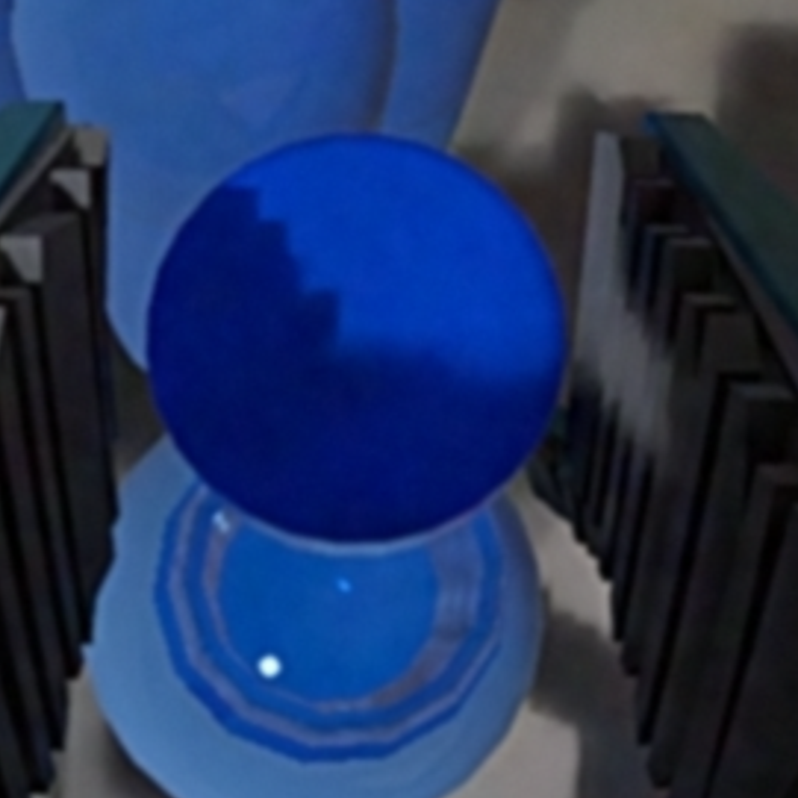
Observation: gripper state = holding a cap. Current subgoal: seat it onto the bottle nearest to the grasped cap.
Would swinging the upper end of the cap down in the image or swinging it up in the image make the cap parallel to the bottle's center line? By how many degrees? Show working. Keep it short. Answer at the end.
Lower end at [355, 364]
10 mm back along its center line: [356, 337]
If it were straight, that would be at [366, 327]
The difference has a component of 10.5 px down in the image
At about 14.17 px/mm, that's 10.5 / 14.17 = 0.7 mm
Its upper end leans asin(0.7 / 10) = 4° that way, so its lower end points up in the image
So: 4° up

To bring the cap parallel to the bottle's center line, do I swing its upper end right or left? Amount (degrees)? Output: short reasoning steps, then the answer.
Lower end at [355, 364]
10 mm back along its center line: [356, 337]
If it were straight, that would be at [366, 327]
The difference has a component of 10.4 px left
At about 14.72 px/mm, that's 10.4 / 14.72 = 0.7 mm
Its upper end leans asin(0.7 / 10) = 4° that way, so its lower end points right
So: 4° right

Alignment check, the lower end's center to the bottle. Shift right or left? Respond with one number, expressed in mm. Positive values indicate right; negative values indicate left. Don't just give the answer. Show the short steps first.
Lower end at [355, 364], bottle at [344, 571]
Gap along the axis ≈ 2.2 mm
Pushed straight on, it lands at [352, 372]
Its miss has a component of 7.3 px right
Scale that way ≈ 13.13 px/mm
Offset = 7.3 / 13.13 = 0.6 mm
So: -0.6

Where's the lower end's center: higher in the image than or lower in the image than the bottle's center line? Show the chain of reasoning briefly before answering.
Lower end at [355, 364], bottle at [344, 571]
Gap along the axis ≈ 2.2 mm
Pushed straight on, it lands at [352, 372]
Its miss has a component of 200.0 px up in the image
Scale that way ≈ 12.93 px/mm
Offset = 200.0 / 12.93 = 15.5 mm
So: Higher
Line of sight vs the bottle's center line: 6°
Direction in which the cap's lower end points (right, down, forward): [-0.03, 0.23, 0.97]
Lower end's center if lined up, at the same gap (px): [346, 568]
